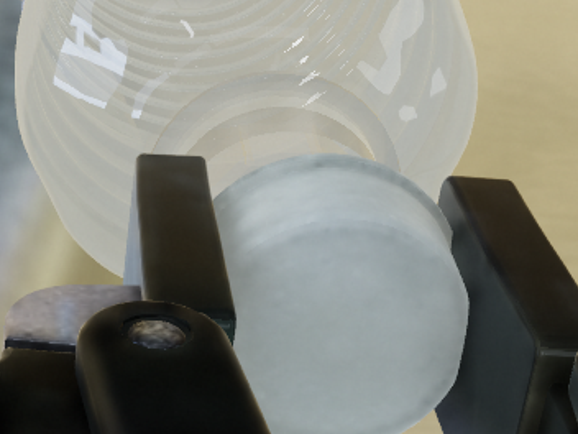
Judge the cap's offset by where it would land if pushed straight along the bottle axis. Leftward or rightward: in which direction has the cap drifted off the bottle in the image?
Rightward

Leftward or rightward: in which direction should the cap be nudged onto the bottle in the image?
Leftward

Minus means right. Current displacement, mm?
-2.0 mm

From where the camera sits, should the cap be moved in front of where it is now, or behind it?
behind

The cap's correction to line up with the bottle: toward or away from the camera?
Away
